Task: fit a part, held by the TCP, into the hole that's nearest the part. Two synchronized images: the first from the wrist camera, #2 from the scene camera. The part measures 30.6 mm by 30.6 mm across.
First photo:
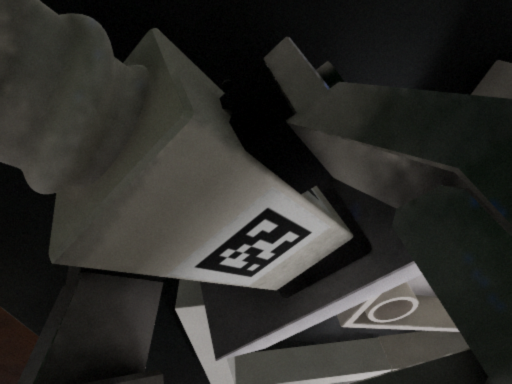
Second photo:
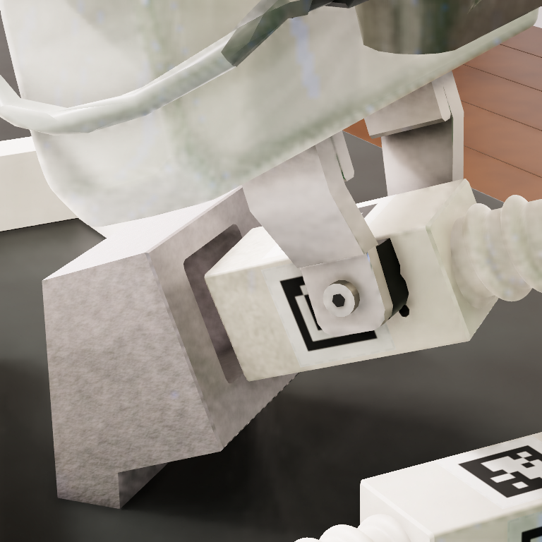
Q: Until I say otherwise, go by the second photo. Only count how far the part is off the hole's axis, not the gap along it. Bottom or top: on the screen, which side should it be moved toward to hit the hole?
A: top
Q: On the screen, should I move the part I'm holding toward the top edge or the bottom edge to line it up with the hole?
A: top
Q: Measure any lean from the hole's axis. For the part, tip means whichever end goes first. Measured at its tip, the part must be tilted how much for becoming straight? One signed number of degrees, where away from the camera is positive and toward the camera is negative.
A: -3°
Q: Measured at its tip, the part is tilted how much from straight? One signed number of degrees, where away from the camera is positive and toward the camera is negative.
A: +3°
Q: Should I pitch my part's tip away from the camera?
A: No.
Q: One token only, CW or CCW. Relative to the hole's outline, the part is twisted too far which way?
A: CCW
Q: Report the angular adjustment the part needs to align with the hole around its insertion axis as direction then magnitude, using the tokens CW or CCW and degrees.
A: CW 5
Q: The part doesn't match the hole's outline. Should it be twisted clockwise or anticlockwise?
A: clockwise
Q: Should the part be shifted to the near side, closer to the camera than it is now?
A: Yes
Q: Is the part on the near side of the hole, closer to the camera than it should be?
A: No
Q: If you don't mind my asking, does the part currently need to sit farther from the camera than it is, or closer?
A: closer
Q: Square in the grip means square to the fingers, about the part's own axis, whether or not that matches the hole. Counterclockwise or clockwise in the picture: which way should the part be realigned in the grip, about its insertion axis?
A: clockwise
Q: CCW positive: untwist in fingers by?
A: -8°
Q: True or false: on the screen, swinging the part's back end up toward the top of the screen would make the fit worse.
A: False
